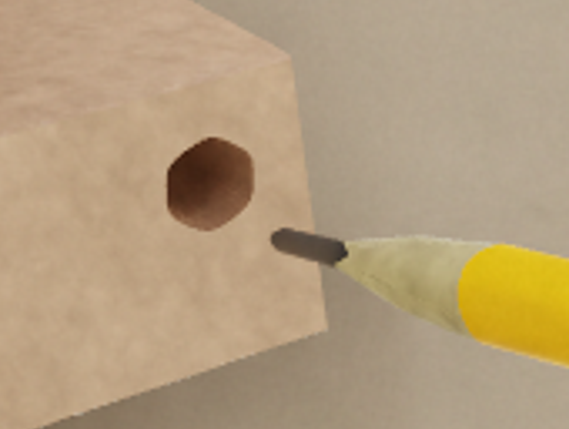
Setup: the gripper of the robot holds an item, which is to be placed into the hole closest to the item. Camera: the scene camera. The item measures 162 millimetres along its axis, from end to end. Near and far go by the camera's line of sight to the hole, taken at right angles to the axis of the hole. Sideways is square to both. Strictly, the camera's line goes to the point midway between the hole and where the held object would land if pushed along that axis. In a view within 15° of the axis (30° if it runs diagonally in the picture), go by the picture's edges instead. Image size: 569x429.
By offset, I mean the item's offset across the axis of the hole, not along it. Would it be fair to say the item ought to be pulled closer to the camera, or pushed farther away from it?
pushed
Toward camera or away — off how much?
3.7 mm toward the camera.
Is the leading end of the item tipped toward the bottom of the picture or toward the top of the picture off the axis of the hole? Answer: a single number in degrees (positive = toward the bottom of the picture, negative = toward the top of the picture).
12
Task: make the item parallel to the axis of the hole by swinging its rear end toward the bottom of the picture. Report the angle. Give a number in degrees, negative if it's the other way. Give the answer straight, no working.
12
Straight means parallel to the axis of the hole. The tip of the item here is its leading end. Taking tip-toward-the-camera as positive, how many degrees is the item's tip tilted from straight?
4 degrees
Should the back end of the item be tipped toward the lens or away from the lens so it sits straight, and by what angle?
Toward the lens, 4°
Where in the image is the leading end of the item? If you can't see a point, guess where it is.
(273, 237)
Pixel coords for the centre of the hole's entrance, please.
(210, 184)
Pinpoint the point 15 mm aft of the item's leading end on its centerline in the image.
(398, 269)
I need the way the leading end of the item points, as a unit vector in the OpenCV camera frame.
[-0.75, -0.13, 0.65]
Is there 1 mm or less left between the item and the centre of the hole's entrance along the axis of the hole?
no
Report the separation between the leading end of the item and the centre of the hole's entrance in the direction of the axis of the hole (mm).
18.4
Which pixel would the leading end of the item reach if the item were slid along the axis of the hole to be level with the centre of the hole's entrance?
(172, 169)
